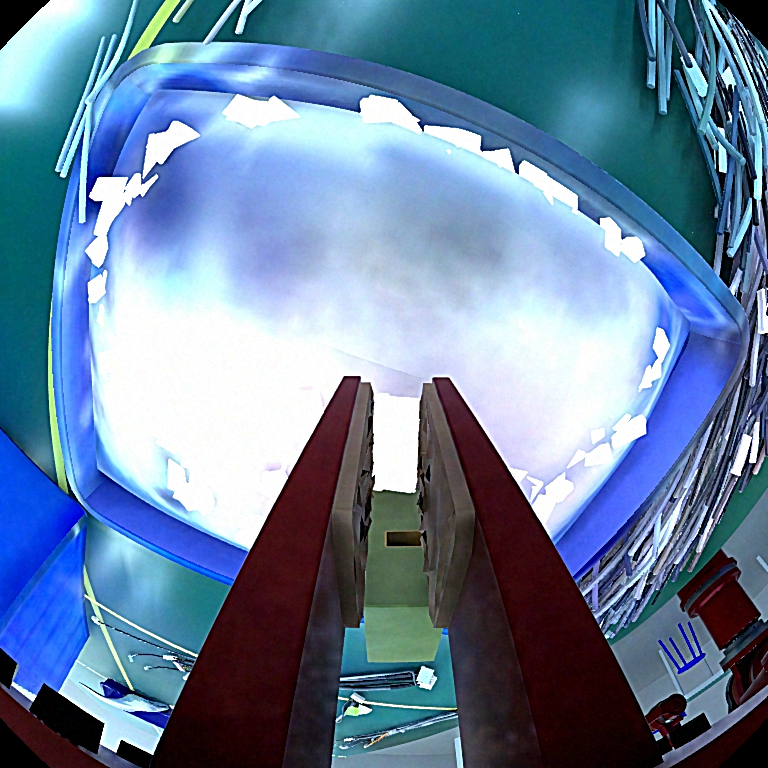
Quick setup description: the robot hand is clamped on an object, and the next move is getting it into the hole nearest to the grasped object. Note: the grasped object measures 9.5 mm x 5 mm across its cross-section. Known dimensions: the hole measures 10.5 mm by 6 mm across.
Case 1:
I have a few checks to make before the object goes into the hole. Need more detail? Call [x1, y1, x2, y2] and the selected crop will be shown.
[210, 300, 550, 640]
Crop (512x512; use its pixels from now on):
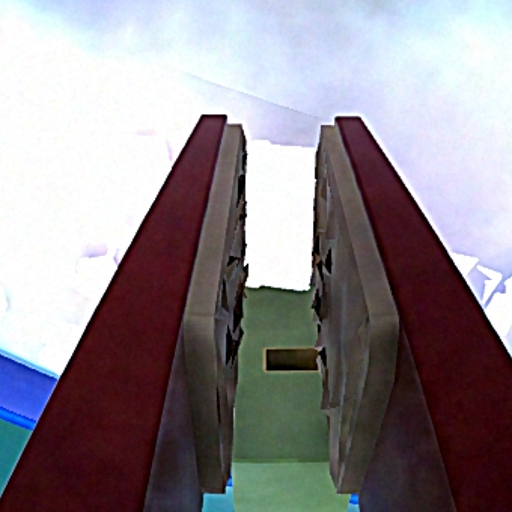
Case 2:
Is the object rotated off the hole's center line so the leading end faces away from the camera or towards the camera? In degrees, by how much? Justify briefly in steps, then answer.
Leading end at (279,283)
20 mm back along its center line: (282,149)
If it were straight, that would be at (282,159)
The difference has a component of 13.3 px away from the camera
At about 3.25 px/mm, that's 13.3 / 3.25 = 4.1 mm
Its rear end leans asin(4.1 / 20) = 12° that way, so its leading end points towards the camera
=> 12 degrees towards
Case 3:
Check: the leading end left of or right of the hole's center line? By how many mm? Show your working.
Leading end at (279,283), hole at (293,359)
Gap along the axis ≈ 27.2 mm
Pushed straight in, it lands at (275,399)
Its miss has a component of 15.7 px left
Scale that way ≈ 5.47 px/mm
Offset = 15.7 / 5.47 = 2.9 mm
=> 2.9 mm left
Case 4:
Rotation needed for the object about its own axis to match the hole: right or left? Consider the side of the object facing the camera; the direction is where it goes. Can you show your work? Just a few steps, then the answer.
Across its leading end, its midline runs from (248,279) to (311,288)
Matched to the hole, that would run from (246,283) to (312,283)
So it's rolled about 17° left
=> Right
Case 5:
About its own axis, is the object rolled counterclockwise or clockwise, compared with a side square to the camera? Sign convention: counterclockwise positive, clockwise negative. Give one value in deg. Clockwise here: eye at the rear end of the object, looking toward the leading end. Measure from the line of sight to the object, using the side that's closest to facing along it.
-14
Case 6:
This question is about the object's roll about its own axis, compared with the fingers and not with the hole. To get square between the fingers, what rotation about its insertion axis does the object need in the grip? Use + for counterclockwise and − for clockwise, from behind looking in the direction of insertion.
16°
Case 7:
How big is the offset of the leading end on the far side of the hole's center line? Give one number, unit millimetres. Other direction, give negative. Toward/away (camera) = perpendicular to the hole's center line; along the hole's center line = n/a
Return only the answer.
-10.2
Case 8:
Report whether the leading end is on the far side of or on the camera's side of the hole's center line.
Camera's side
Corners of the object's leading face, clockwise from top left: (253,272), (314,280), (307,295), (242,286)
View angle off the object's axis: 63 degrees
